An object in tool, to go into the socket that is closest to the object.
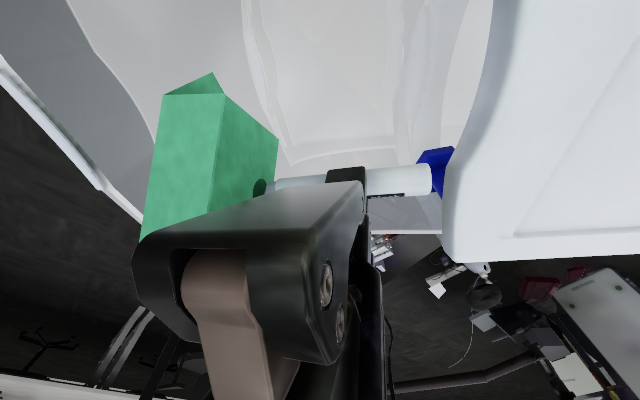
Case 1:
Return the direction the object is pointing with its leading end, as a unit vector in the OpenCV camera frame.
[-0.95, 0.07, 0.29]

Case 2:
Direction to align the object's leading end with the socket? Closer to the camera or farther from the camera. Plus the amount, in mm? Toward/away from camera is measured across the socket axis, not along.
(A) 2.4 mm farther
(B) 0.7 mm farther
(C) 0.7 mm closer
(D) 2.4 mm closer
A

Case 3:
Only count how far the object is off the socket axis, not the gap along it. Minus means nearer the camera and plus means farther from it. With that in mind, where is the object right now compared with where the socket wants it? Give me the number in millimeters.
-2.4 mm

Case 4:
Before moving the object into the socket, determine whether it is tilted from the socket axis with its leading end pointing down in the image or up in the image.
down

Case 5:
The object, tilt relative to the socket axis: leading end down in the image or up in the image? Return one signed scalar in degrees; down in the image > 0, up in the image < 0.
9

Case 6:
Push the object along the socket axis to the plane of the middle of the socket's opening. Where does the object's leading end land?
[259, 192]

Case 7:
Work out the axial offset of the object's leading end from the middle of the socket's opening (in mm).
4.2 mm

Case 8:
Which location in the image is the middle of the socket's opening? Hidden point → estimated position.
[260, 193]

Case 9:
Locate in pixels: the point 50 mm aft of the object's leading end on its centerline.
[336, 186]

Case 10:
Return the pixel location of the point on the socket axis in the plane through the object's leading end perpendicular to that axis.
[266, 193]

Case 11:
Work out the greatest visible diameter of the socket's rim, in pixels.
30 px

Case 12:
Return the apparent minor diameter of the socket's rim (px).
15 px

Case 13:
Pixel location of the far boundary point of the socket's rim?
[267, 194]

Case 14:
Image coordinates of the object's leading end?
[264, 193]

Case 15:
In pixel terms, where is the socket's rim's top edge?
[262, 178]

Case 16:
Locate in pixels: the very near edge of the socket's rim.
[252, 192]

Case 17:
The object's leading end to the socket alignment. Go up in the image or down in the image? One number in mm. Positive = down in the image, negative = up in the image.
0.4

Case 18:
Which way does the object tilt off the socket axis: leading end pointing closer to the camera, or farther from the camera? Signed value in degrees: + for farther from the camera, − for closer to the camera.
3

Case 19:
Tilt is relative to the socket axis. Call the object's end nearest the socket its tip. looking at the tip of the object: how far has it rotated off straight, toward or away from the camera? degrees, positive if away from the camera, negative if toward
+3°
